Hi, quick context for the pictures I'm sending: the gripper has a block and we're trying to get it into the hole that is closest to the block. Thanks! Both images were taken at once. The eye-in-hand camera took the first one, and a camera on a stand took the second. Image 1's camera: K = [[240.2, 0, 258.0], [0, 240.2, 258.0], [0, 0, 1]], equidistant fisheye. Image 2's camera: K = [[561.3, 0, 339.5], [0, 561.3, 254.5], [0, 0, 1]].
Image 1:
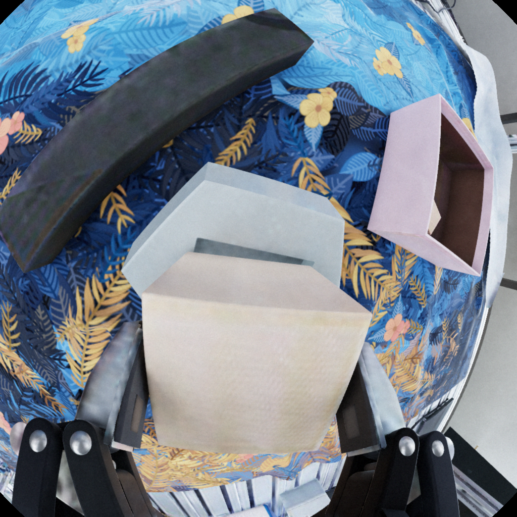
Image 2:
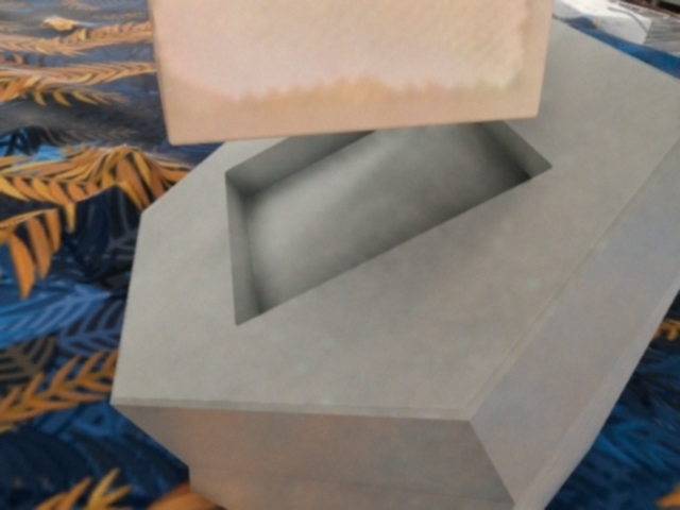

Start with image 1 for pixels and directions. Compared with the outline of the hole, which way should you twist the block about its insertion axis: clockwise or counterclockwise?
Twist it clockwise.

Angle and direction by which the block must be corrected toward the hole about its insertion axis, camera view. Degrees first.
9° clockwise

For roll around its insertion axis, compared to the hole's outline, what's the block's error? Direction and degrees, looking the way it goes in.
Counterclockwise 9°

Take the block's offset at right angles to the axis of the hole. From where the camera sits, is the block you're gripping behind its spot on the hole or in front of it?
In front

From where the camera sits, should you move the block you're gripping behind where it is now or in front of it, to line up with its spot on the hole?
Behind

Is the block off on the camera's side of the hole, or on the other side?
the camera's side

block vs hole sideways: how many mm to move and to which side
0.8 mm, right

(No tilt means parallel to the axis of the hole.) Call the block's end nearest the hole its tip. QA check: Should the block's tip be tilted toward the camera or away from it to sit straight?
The tip should be tilted 29° toward the camera.

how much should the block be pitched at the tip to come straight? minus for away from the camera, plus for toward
+29°

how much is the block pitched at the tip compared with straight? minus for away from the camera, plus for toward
-29°
